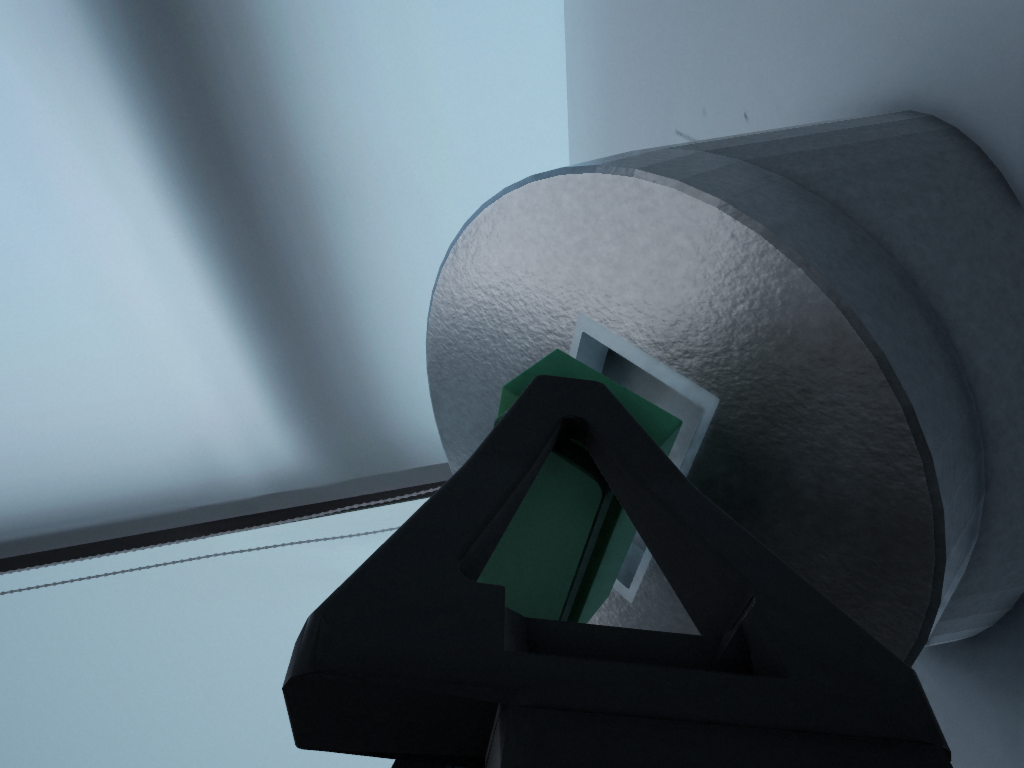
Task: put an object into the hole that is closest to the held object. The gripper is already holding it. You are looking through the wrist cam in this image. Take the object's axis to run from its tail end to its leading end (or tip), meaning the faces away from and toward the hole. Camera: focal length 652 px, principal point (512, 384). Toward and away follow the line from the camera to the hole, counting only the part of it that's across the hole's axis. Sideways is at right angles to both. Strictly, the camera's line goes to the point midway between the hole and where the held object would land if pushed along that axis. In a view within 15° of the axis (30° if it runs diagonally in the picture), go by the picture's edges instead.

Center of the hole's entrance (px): (607, 469)
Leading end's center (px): (585, 483)
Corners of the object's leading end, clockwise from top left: (556, 347), (683, 420), (608, 596), (514, 527)
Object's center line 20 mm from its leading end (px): (535, 531)
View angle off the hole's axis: 49°
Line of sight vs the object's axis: 50°
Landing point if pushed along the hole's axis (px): (623, 455)
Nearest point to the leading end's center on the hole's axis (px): (569, 496)

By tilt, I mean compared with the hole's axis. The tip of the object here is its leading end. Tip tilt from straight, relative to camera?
2° away from the camera.

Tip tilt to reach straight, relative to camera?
2° toward the camera.

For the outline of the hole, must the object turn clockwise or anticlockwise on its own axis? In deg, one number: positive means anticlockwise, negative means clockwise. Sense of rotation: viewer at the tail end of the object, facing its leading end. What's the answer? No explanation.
1

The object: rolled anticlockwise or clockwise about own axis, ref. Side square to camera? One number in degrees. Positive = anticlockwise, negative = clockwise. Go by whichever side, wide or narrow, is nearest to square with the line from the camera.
19

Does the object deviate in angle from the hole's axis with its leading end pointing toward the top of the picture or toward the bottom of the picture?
Up

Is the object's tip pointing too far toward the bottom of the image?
No

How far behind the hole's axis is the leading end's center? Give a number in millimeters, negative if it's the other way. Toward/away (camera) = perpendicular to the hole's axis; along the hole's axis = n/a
-8.3
